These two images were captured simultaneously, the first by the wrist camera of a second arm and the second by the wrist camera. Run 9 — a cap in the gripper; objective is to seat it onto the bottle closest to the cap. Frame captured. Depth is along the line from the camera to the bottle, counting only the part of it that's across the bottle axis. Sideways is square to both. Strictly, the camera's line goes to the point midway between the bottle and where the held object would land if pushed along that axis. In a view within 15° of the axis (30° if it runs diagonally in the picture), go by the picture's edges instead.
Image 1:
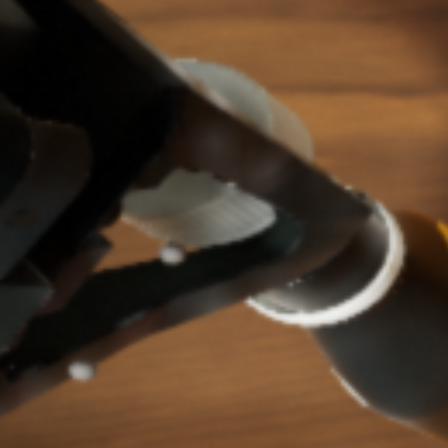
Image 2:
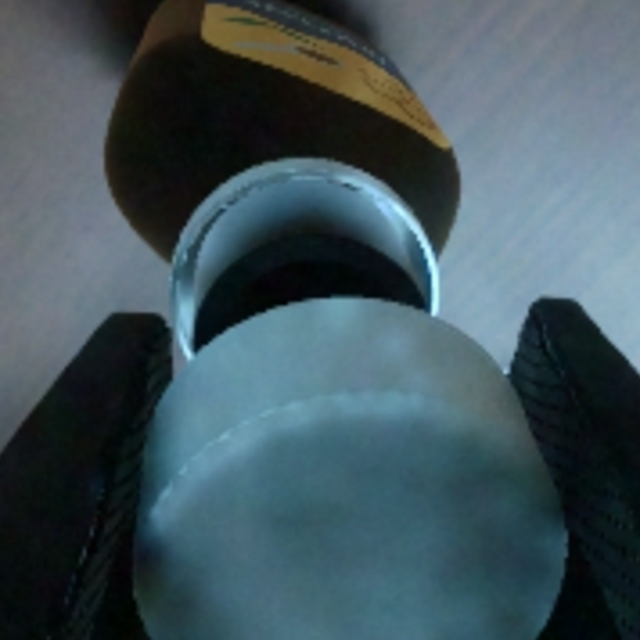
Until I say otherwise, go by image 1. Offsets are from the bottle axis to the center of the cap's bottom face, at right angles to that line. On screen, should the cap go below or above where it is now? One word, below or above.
below
